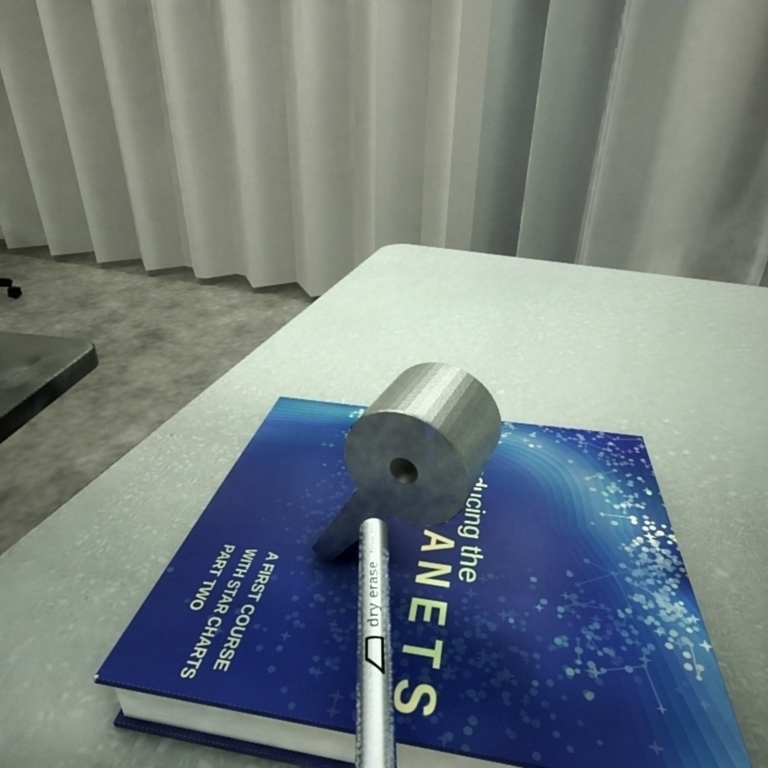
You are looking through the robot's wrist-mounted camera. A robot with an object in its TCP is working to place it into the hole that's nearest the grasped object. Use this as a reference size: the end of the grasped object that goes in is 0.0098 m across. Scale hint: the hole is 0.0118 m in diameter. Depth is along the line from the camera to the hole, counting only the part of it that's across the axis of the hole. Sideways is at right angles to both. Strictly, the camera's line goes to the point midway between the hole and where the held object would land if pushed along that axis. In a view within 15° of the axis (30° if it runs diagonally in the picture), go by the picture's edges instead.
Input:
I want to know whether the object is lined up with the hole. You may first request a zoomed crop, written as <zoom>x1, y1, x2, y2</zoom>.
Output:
<zoom>260, 400, 490, 630</zoom>
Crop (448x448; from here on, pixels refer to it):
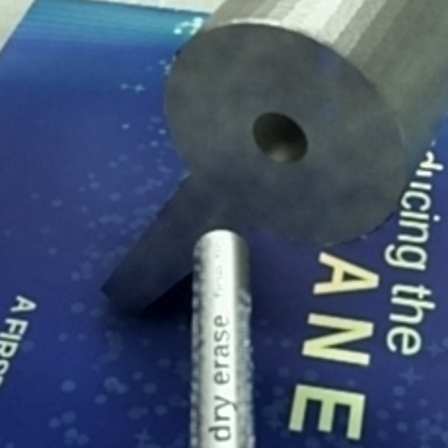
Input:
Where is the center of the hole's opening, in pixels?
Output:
(279, 137)
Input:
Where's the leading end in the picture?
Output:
(221, 248)
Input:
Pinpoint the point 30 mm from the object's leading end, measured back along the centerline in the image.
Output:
(222, 385)
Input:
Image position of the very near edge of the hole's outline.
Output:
(292, 119)
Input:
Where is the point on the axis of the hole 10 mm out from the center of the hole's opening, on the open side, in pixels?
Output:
(258, 167)
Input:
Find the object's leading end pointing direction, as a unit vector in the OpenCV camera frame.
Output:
[-0.02, -0.50, 0.87]
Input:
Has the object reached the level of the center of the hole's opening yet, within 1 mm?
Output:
No
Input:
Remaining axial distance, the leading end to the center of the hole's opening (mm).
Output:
27.5 mm
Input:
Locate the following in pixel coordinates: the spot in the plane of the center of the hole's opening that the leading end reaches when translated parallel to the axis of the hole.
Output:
(283, 159)
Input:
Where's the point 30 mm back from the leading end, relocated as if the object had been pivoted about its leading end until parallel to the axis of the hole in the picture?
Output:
(136, 369)
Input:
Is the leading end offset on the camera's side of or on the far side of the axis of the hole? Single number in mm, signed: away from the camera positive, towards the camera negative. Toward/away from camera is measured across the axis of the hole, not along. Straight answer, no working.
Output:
4.1
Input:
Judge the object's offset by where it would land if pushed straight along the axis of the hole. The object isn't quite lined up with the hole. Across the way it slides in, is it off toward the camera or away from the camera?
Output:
away
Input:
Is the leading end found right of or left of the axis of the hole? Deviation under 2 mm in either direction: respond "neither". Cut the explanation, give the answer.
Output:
Right
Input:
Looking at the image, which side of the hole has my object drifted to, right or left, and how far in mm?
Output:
Right, 3.1 mm
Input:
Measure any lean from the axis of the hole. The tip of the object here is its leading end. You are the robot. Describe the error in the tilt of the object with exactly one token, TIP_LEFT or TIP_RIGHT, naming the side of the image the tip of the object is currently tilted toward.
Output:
TIP_LEFT
